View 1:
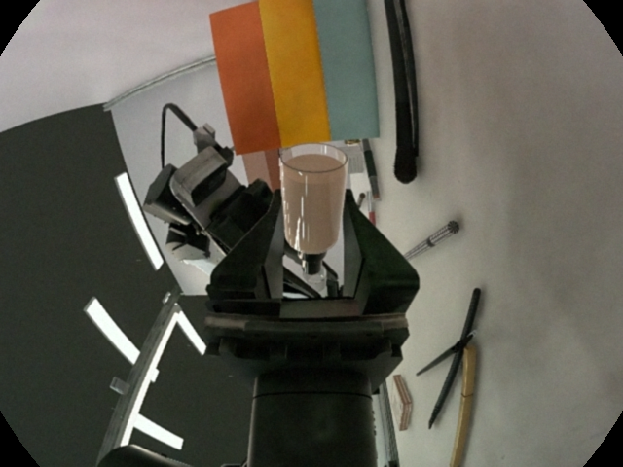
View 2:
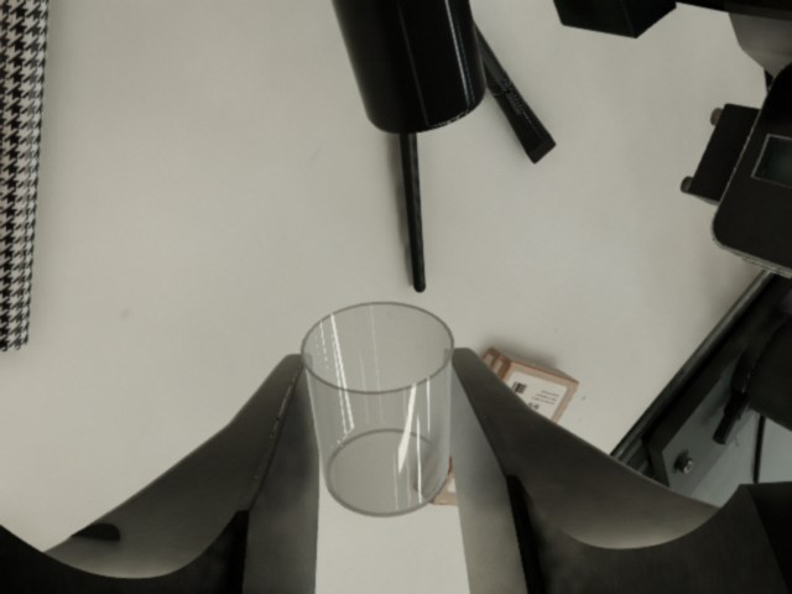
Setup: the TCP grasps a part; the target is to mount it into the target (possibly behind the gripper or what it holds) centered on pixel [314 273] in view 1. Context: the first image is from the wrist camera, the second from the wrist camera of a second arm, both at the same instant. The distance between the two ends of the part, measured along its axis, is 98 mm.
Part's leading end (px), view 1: x=311, y=267
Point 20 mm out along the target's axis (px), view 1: x=313, y=263
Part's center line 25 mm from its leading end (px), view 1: x=312, y=246
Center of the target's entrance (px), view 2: x=377, y=343
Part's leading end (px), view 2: x=428, y=107
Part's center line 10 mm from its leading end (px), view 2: x=409, y=35
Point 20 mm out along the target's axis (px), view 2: x=369, y=224
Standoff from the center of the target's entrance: 33.8 mm
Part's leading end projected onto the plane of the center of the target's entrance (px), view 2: x=433, y=318
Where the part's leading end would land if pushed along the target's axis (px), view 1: x=314, y=283
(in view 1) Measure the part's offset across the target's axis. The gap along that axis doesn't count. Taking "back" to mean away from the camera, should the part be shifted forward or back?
back
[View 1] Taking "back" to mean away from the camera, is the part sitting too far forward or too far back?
too far forward
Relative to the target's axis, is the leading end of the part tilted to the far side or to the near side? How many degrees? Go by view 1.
11° to the near side
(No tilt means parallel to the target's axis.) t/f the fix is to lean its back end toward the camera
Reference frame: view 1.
true
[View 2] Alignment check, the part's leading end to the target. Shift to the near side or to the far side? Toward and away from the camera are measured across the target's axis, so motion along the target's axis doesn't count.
Near side
